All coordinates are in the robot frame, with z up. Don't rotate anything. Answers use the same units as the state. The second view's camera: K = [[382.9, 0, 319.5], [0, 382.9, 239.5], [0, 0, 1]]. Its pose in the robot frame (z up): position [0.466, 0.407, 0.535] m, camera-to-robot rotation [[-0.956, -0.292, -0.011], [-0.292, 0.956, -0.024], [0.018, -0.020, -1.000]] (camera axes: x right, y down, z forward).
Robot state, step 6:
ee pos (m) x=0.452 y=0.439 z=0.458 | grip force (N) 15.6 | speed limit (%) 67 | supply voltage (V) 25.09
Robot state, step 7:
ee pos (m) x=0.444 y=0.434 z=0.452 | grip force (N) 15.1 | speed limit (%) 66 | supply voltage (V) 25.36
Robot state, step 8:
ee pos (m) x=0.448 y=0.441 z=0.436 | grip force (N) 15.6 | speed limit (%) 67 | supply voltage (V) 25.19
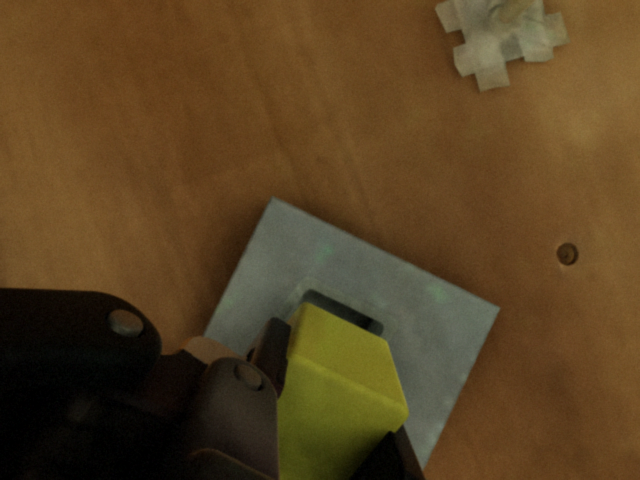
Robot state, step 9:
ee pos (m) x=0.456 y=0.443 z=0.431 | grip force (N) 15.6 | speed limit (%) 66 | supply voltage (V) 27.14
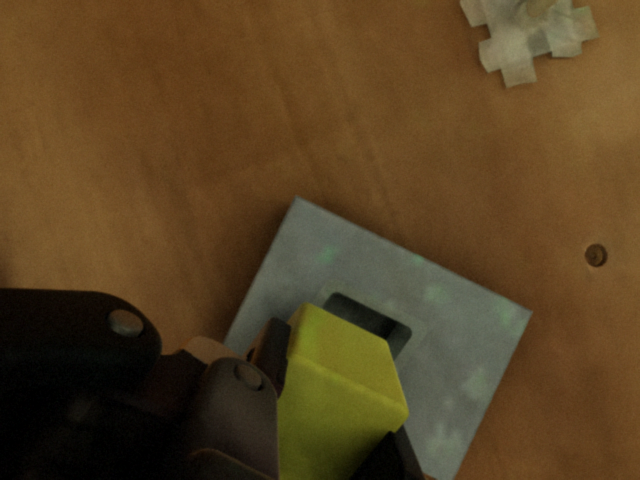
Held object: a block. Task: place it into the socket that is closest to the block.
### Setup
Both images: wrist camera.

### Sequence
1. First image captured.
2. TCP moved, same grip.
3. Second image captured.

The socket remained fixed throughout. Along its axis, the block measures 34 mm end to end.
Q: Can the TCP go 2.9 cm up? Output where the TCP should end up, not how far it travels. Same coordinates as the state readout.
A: x=0.456 y=0.443 z=0.460
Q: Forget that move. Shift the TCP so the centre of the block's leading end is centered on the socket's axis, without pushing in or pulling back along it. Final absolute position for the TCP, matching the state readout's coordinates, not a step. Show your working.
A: Now at x=0.456 y=0.443 z=0.431
Move by x=-0.009 y=-0.003 z=0.000
x: 0.456 - 0.009 = 0.447
y: 0.443 - 0.003 = 0.440
z: 0.431 + 0.000 = 0.431
=> x=0.447 y=0.440 z=0.431
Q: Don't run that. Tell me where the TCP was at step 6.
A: x=0.452 y=0.439 z=0.458
